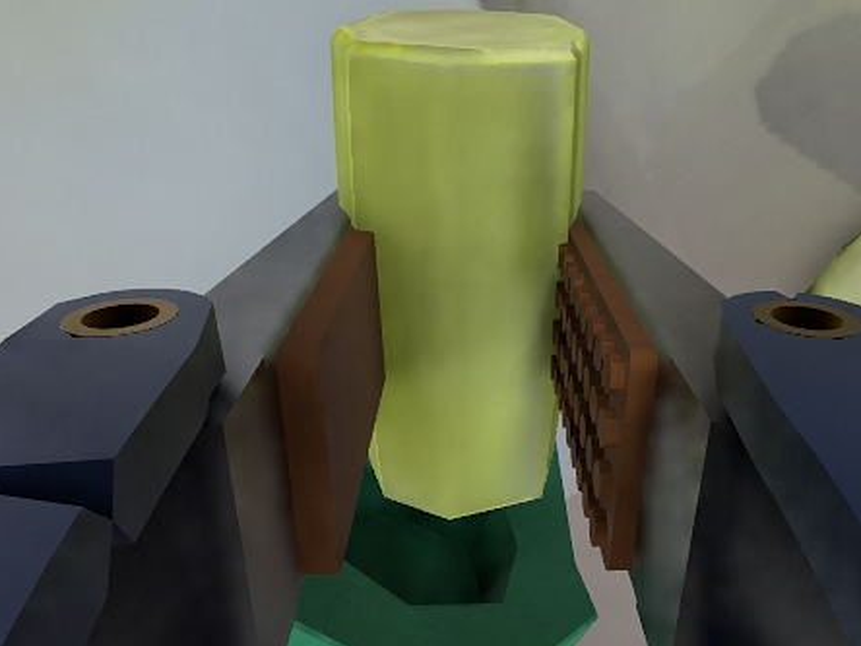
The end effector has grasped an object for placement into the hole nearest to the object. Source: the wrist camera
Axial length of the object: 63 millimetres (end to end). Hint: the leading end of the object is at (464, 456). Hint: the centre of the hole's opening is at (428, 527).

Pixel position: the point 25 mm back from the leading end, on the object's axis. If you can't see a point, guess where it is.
(465, 323)
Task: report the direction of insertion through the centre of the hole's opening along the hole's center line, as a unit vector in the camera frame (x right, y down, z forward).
[-0.41, 0.77, 0.49]
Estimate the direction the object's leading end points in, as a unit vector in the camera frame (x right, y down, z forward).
[-0.03, 0.82, 0.57]
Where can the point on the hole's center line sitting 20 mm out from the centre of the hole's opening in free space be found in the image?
(476, 441)
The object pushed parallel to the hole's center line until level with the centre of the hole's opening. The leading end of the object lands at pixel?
(432, 514)
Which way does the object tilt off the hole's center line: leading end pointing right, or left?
right
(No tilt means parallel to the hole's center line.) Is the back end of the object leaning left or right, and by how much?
Left, 21°
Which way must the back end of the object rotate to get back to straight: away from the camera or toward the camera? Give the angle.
Away from the camera, 9°
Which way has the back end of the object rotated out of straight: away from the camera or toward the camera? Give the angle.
Toward the camera, 9°
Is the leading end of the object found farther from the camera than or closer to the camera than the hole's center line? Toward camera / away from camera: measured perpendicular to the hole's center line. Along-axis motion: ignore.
farther
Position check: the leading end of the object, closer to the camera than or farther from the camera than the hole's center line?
farther
